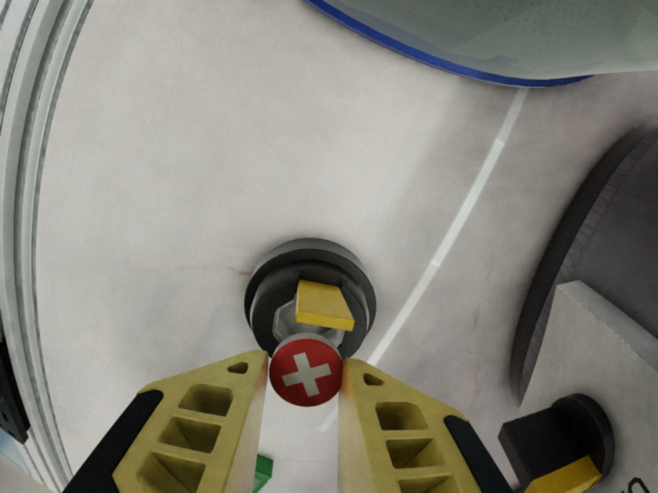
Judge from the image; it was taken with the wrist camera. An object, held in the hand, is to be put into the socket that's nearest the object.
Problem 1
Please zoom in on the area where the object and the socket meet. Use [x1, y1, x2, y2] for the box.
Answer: [200, 260, 390, 450]
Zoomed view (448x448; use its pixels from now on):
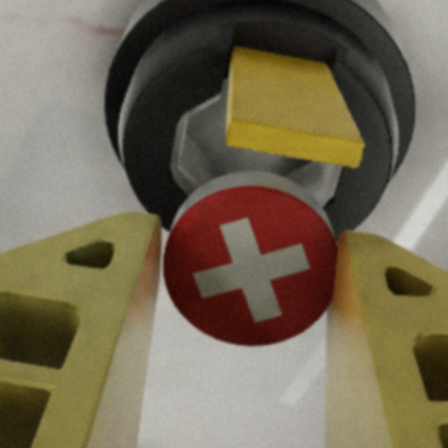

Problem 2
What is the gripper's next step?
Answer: Swing the object's tail end 19.6 deg farther from the camera, pivoting on its leading end. Then slide it straight in.
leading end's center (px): [251, 248]
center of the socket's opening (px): [255, 172]
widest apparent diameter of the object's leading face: 165 px
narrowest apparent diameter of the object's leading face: 149 px
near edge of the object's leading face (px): [255, 170]
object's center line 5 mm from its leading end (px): [251, 262]
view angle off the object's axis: 21.6 deg
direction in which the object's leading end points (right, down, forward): [-0.06, -0.01, 1.00]
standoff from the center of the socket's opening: 17.7 mm
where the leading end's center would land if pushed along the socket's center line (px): [255, 172]
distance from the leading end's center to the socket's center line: 0.0 mm
